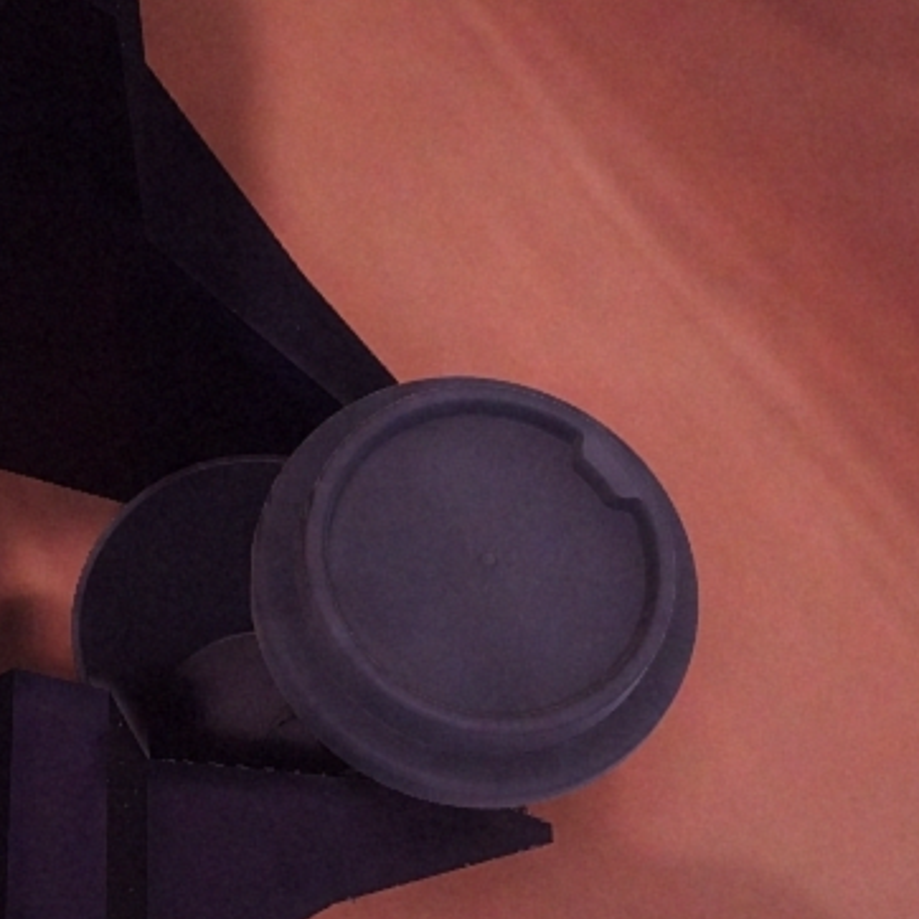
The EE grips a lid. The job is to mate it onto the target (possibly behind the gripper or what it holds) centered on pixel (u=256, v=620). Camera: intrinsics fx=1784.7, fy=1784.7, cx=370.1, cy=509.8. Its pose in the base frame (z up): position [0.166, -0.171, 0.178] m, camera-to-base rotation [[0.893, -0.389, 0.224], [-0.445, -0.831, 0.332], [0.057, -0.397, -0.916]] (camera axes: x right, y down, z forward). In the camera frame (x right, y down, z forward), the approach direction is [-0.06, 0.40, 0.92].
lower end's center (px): (473, 588)
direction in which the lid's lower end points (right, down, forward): [-0.14, 0.41, 0.90]
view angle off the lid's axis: 25 degrees
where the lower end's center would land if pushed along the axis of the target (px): (466, 610)
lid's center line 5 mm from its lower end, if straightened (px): (479, 566)

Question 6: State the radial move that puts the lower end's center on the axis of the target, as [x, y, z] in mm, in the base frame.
[-16.2, 6.7, 0.0]

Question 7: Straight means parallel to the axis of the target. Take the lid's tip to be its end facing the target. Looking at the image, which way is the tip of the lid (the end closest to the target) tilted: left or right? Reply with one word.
left

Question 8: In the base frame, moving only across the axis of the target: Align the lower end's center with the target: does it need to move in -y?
no

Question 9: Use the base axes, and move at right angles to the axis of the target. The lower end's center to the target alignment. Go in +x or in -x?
-x

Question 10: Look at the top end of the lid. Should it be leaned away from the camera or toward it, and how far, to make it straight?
Toward the camera, 2 degrees

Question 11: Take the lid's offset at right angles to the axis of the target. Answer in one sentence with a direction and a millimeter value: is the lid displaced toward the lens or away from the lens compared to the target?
It is displaced 4 mm away from the lens.

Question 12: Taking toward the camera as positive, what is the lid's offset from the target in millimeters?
-4 mm
